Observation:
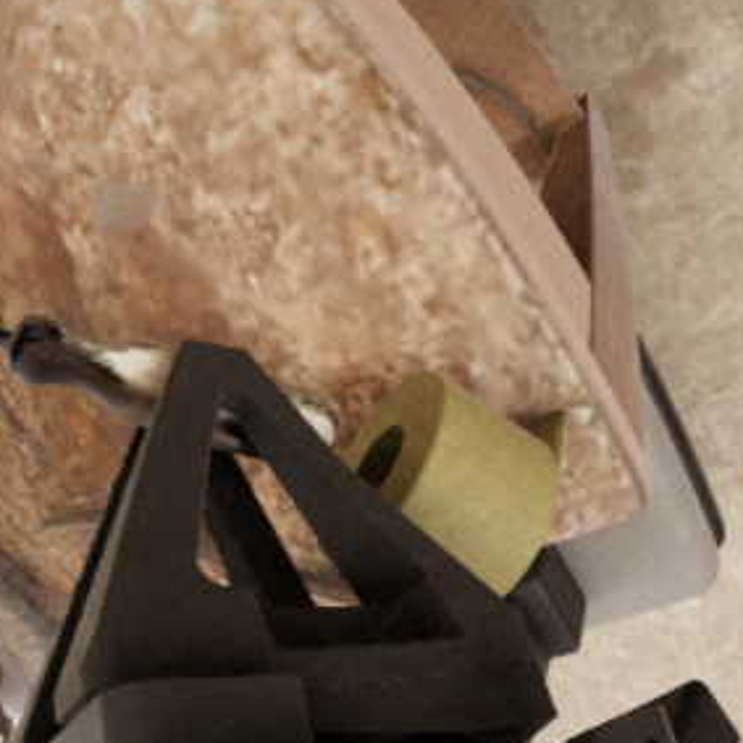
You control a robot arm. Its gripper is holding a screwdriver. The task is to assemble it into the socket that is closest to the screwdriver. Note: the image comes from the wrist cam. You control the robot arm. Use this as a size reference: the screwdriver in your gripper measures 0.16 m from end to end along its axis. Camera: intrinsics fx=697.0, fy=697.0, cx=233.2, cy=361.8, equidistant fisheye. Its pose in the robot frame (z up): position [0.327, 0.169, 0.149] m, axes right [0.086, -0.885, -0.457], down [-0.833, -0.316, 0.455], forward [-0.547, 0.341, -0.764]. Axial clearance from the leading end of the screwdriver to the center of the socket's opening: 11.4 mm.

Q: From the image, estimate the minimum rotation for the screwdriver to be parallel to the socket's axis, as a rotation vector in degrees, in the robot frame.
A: [-13, 7, -4]
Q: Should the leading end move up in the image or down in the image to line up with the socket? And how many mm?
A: down, 0.1 mm
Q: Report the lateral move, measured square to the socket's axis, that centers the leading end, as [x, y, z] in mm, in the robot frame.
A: [2.2, -1.9, 3.2]
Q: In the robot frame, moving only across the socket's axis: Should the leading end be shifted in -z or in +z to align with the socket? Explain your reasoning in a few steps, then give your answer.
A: Move down in the image ≈ 0.1 mm, along [-0.75, 0.16, 0.64]
Move away from the camera ≈ -4.3 mm, along [-0.53, 0.44, -0.73]
z: 0.1 × 0.64 + -4.3 × -0.73 = 3.2 mm
So: +z
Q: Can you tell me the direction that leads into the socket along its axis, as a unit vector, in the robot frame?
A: [-0.40, -0.88, -0.24]
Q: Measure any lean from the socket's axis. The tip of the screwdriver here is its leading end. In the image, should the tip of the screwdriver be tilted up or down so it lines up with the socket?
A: down
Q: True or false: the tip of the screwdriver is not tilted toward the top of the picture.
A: False
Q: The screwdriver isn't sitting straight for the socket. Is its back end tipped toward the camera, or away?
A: Toward
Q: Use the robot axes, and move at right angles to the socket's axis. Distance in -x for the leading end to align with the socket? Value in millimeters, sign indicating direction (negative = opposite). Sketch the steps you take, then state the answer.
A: Move down in the image ≈ 0.1 mm, along [-0.75, 0.16, 0.64]
Move away from the camera ≈ -4.3 mm, along [-0.53, 0.44, -0.73]
x: 0.1 × -0.75 + -4.3 × -0.53 = 2.2 mm
So: -2.2
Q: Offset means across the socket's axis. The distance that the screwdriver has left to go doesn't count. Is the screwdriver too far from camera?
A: Yes
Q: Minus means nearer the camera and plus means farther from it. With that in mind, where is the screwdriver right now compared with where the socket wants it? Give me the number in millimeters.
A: +4.3 mm
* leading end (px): (328, 435)
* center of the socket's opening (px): (376, 463)
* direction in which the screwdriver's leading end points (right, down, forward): [0.93, 0.28, 0.25]
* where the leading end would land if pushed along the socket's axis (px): (370, 460)
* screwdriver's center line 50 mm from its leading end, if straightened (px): (126, 318)
